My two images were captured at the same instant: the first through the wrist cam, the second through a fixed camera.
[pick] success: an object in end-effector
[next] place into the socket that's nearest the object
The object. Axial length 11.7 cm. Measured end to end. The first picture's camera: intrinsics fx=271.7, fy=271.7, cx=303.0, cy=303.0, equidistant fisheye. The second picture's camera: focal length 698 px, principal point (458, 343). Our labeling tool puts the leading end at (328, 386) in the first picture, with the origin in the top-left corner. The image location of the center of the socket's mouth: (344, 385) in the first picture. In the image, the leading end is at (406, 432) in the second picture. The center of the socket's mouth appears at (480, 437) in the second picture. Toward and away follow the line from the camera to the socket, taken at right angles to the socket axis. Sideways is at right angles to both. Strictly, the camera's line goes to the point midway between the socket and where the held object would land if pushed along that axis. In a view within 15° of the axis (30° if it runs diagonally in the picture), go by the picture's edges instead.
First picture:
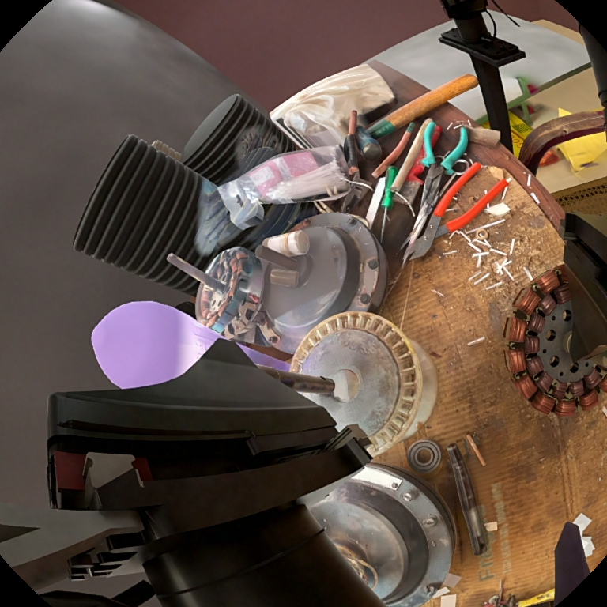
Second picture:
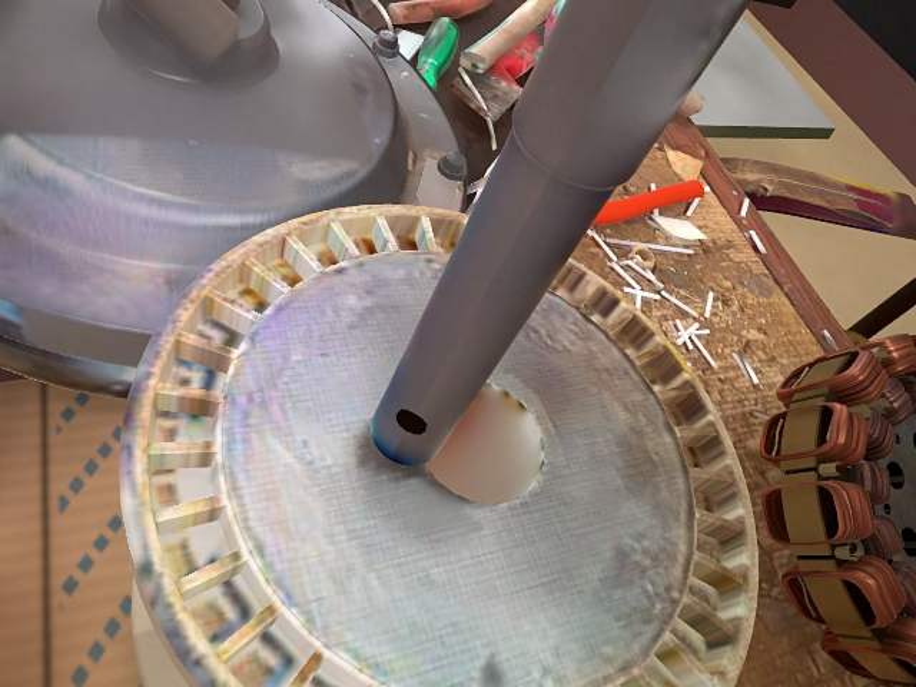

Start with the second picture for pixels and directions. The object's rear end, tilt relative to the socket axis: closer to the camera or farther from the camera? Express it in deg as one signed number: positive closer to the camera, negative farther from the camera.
-0.1

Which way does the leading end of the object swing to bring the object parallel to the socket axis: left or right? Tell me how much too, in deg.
left, 0.8°

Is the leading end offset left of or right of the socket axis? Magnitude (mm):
left, 12.2 mm

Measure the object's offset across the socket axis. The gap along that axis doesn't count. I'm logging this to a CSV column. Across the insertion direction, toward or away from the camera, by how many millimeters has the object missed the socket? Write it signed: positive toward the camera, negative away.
9.2
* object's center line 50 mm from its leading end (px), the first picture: (289, 381)
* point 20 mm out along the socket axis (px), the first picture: (331, 384)
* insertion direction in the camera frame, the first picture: [0.61, 0.29, 0.73]
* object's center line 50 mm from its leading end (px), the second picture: (509, 253)
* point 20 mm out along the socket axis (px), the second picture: (522, 384)
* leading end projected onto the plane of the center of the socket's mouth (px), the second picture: (406, 433)
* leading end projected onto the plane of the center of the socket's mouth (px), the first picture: (328, 386)
